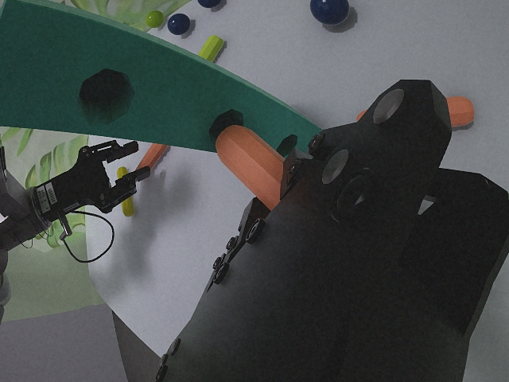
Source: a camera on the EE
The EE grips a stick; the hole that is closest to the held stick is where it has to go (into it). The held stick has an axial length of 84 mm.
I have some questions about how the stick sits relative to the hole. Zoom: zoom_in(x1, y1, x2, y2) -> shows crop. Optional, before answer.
zoom_in(170, 70, 300, 200)
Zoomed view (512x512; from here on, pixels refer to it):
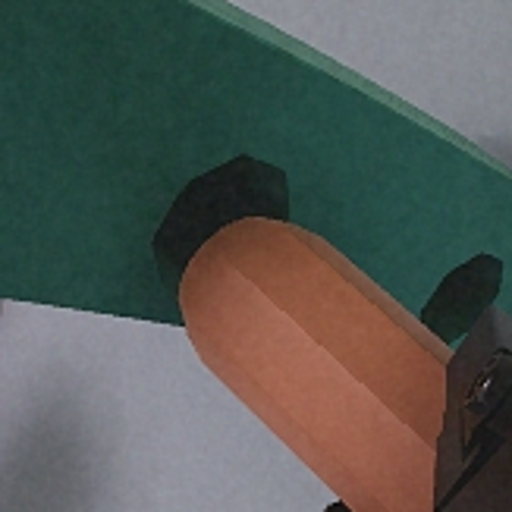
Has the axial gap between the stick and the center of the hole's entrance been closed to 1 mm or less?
no
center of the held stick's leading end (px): (222, 263)
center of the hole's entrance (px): (224, 229)
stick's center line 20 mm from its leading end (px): (340, 371)
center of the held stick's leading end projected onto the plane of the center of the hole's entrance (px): (191, 233)
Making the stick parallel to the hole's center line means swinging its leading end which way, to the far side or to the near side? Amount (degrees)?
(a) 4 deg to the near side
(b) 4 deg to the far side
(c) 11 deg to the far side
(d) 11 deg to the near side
c
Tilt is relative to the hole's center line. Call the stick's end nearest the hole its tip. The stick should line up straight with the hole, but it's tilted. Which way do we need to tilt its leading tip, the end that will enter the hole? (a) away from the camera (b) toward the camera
a
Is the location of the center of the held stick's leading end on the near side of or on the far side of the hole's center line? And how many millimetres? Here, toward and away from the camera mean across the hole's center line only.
4 mm to the near side
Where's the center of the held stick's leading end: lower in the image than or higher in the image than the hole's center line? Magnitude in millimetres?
3 mm lower
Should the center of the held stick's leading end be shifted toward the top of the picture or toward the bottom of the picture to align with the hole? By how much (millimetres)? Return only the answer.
3 mm up
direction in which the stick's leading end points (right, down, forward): [-0.69, -0.67, 0.26]
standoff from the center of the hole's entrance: 7 mm
